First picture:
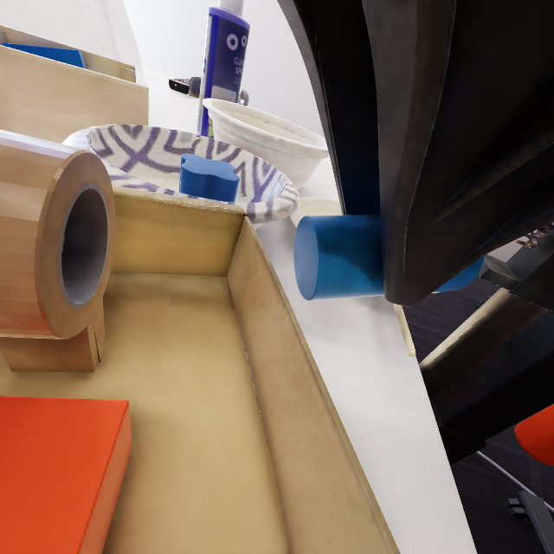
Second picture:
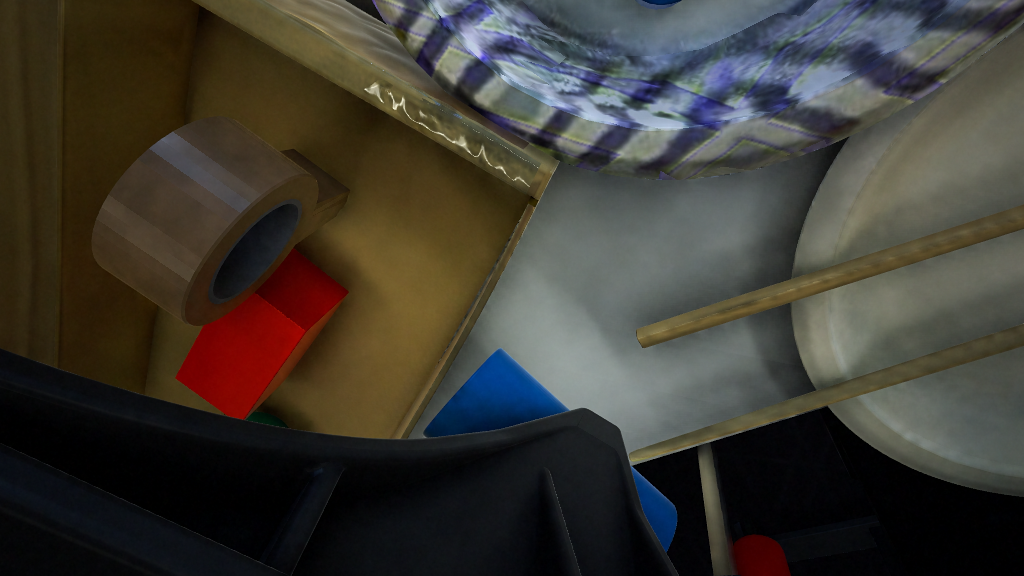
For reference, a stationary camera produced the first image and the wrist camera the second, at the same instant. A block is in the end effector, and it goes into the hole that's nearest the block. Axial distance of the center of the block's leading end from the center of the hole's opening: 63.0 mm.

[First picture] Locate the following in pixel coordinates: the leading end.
(304,258)
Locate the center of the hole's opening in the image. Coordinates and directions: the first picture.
(89,247)
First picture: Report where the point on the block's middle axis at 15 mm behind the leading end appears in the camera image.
(344,257)
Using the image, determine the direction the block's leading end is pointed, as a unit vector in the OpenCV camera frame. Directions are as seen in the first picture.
[-0.98, 0.05, -0.19]
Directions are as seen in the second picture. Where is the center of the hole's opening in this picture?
(258,251)
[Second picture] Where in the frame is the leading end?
(462,389)
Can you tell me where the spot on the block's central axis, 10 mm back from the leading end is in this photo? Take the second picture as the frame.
(490,415)
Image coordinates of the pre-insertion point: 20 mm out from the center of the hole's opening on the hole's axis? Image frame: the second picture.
(323,297)
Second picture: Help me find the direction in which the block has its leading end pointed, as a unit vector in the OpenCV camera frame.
[-0.74, -0.66, 0.09]
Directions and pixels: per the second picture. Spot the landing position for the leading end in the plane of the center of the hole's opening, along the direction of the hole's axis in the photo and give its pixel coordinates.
(254,243)
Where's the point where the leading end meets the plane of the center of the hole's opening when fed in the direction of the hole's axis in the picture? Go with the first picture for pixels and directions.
(93,224)
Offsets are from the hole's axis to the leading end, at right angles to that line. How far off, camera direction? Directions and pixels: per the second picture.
6.2 mm too close to the camera.
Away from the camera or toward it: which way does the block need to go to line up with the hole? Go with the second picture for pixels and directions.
away
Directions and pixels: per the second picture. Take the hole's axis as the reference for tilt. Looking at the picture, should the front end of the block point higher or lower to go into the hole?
lower
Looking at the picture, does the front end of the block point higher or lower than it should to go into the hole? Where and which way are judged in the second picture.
higher
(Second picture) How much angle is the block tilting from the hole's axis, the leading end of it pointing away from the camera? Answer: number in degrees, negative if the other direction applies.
9.8
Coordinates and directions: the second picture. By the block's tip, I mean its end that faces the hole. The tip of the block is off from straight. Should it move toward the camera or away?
toward
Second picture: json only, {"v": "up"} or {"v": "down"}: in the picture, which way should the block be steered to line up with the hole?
{"v": "down"}
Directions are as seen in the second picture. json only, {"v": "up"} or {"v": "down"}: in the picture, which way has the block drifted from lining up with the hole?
{"v": "up"}
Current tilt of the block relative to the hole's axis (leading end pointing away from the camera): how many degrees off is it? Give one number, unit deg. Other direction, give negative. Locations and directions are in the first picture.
6.6
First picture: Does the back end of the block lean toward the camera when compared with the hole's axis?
Yes
